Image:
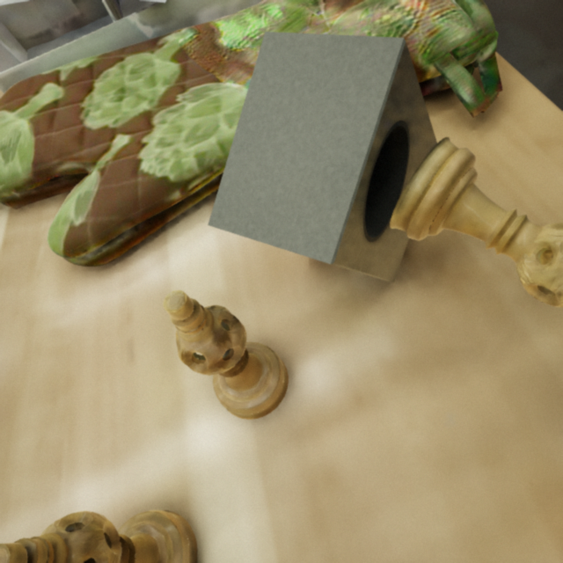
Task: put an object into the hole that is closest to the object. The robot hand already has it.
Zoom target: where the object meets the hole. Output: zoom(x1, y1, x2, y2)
zoom(283, 50, 563, 330)
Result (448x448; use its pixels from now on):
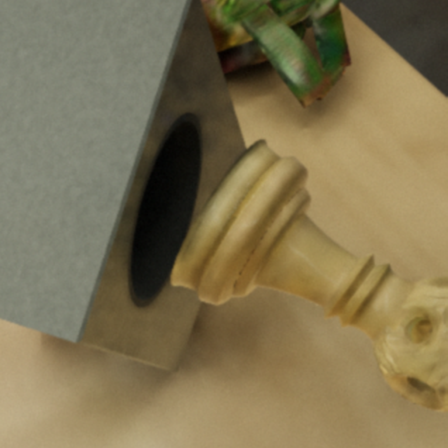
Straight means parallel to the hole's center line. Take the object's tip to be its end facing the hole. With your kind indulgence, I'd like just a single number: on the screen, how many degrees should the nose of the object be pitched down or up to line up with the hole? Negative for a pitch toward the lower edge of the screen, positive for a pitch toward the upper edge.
-17°
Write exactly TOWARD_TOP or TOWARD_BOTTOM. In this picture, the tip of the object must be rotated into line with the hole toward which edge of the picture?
TOWARD_BOTTOM
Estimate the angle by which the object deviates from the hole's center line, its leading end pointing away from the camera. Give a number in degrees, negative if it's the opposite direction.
-1
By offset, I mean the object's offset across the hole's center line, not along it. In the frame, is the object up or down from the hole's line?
It's up from the line in the frame.
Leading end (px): (217, 216)
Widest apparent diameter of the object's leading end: 172 px
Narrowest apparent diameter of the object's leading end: 33 px
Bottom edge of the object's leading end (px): (175, 285)
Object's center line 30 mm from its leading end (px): (376, 303)
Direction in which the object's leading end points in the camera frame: [-0.76, -0.56, 0.34]
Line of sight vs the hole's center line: 74 deg
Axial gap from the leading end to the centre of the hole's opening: 9 mm
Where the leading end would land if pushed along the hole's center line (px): (171, 206)
